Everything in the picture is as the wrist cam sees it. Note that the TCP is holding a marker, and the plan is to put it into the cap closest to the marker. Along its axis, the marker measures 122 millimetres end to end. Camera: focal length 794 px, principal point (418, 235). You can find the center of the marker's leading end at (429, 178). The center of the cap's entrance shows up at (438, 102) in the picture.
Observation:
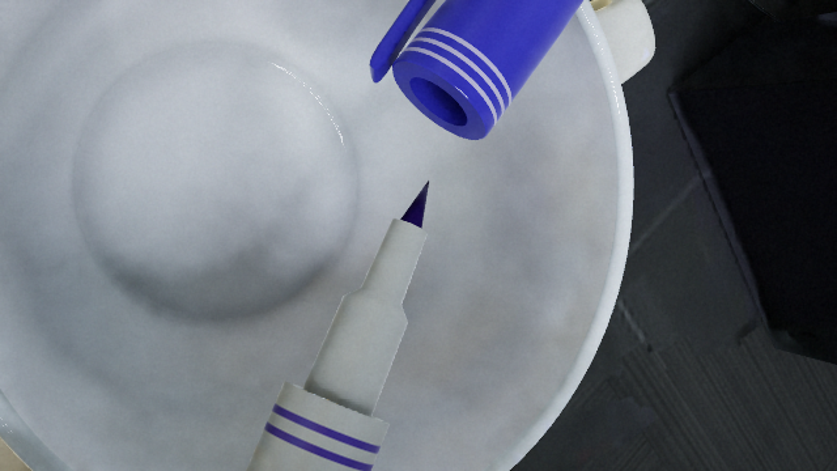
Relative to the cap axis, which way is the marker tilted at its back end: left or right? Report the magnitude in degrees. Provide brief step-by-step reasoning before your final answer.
Leading end at (429, 178)
30 mm back along its center line: (351, 368)
If it were straight, that would be at (304, 342)
The difference has a component of 52.8 px right
At about 7.1 px/mm, that's 52.8 / 7.1 = 7.4 mm
Its back end leans asin(7.4 / 30) = 14° that way, so its leading end points left
So: Right, 14°

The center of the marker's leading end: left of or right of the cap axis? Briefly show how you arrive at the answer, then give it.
Leading end at (429, 178), cap at (438, 102)
Gap along the axis ≈ 11.3 mm
Pushed straight in, it lands at (473, 121)
Its miss has a component of 39.3 px right
Scale that way ≈ 6.56 px/mm
Offset = 39.3 / 6.56 = 6.0 mm
So: Right

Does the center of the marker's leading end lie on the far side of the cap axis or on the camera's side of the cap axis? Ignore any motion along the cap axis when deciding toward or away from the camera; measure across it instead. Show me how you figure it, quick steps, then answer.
Leading end at (429, 178), cap at (438, 102)
Gap along the axis ≈ 11.3 mm
Pushed straight in, it lands at (473, 121)
Its miss has a component of 6.6 px towards the camera
Scale that way ≈ 2.32 px/mm
Offset = 6.6 / 2.32 = 2.8 mm
So: Camera's side

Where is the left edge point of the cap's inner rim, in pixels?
(410, 79)

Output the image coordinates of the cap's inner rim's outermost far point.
(431, 112)

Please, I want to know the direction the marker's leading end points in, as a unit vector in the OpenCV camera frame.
[0.37, -0.91, 0.20]

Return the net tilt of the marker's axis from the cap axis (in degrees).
14°
